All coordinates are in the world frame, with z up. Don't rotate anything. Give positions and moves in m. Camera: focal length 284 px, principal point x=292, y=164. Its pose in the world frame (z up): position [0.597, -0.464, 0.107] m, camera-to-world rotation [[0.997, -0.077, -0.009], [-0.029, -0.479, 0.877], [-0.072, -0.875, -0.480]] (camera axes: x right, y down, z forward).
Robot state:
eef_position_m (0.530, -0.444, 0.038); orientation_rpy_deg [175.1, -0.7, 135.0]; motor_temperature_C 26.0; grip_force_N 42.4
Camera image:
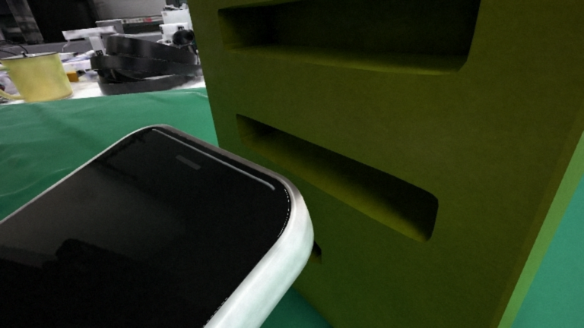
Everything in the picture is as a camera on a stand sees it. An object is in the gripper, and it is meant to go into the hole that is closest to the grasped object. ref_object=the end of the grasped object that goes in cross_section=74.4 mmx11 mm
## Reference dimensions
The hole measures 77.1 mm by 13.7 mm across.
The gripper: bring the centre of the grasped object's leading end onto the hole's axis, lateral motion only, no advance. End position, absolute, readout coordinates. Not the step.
(0.536, -0.451, 0.032)
